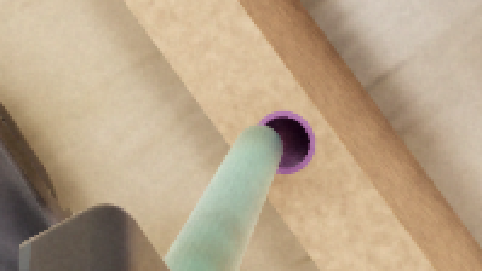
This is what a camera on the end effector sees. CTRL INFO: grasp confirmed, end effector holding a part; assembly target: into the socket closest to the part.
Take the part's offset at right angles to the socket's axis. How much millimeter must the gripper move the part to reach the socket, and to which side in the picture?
3.6 mm to the right

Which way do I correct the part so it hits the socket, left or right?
right

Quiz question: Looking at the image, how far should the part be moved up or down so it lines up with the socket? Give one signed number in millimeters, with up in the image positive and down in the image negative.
+0.7 mm

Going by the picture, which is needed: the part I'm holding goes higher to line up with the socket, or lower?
higher

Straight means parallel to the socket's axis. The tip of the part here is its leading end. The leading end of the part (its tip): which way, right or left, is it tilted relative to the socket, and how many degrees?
Left, 8°

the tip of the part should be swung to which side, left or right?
right
